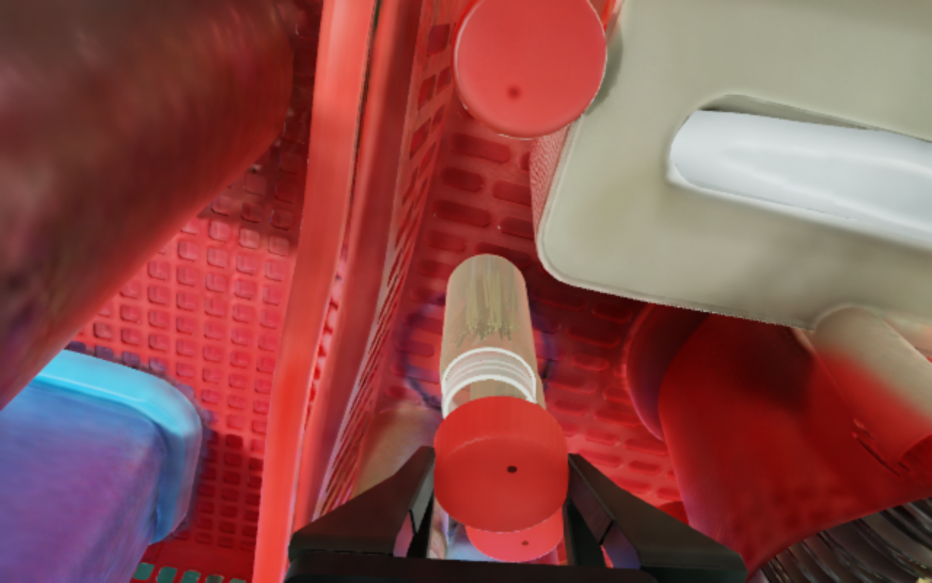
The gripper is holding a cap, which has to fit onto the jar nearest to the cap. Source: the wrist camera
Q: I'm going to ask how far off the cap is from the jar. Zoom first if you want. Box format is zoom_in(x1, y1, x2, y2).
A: zoom_in(330, 280, 580, 530)
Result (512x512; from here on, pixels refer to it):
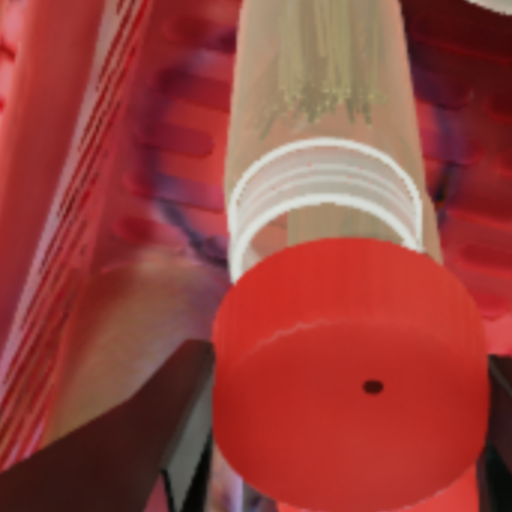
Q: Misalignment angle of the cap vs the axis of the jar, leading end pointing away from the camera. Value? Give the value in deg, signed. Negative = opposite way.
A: 0
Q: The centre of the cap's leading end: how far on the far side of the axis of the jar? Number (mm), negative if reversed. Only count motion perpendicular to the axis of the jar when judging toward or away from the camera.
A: -8.8
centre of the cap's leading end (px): (347, 343)
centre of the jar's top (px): (326, 273)
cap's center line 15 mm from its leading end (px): (349, 415)
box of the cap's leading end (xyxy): [212, 236, 485, 440]
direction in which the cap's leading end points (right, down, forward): [0.03, -0.48, 0.88]
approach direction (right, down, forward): [0.02, -0.48, 0.88]
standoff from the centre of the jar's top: 27.5 mm
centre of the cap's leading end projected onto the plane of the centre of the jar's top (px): (343, 234)
